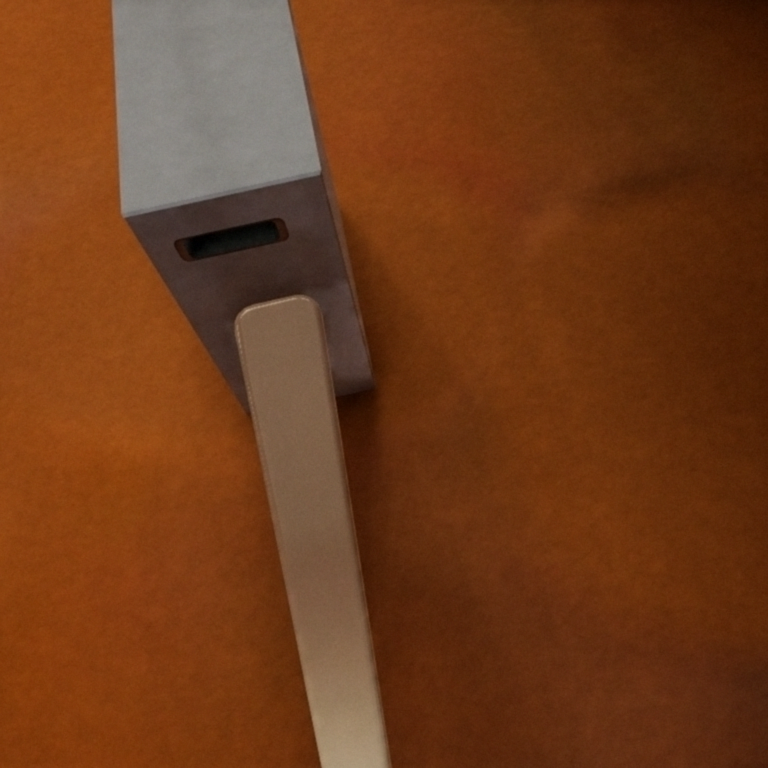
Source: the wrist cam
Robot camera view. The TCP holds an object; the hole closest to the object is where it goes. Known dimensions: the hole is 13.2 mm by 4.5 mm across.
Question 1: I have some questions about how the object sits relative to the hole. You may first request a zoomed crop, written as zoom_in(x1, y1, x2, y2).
zoom_in(30, 120, 500, 590)
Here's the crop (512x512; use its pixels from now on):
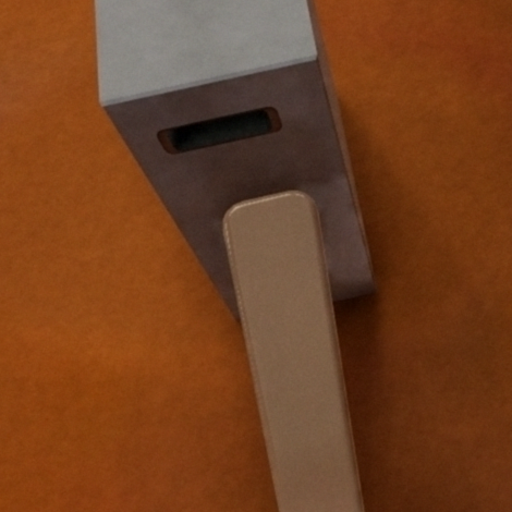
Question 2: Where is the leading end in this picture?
[267, 199]
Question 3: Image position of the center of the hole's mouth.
[220, 130]
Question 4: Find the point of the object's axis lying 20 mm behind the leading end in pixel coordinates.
[293, 348]
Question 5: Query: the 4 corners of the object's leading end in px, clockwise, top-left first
[221, 203], [307, 184], [311, 196], [227, 215]
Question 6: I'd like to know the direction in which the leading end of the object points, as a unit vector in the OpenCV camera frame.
[-0.21, -0.89, 0.40]
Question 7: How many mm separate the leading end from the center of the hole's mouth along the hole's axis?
11 mm
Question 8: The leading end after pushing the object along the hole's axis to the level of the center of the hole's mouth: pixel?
[256, 127]
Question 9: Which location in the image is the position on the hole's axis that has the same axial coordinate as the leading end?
[229, 203]
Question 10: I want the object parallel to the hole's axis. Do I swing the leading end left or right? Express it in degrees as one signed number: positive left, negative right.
-1
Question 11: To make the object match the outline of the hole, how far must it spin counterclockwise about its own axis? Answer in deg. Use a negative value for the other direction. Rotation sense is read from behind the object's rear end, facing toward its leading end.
0
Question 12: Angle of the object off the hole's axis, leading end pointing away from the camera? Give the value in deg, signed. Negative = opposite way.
-3
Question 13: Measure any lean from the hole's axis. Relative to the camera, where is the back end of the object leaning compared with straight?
Away from the camera
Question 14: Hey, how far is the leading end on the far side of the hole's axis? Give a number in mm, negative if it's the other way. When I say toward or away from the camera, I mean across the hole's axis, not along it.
0
